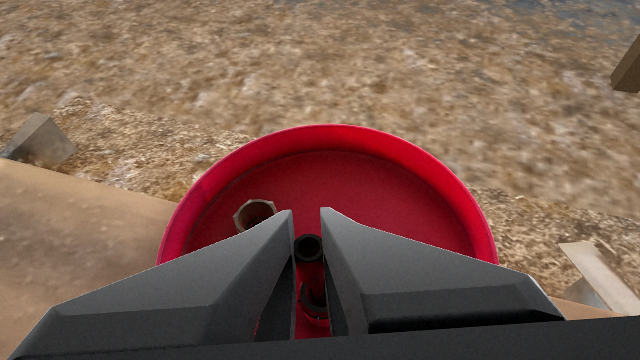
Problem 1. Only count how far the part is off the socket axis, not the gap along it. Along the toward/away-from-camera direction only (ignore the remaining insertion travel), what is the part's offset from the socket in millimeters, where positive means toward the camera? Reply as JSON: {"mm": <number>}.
{"mm": -4.5}
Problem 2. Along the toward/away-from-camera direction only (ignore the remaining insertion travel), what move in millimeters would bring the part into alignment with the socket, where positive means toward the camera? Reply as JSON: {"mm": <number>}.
{"mm": 4.5}
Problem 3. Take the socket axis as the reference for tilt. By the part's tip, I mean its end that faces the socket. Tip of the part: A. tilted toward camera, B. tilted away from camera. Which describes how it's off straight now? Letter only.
A
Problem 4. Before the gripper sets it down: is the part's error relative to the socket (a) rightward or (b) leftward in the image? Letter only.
b
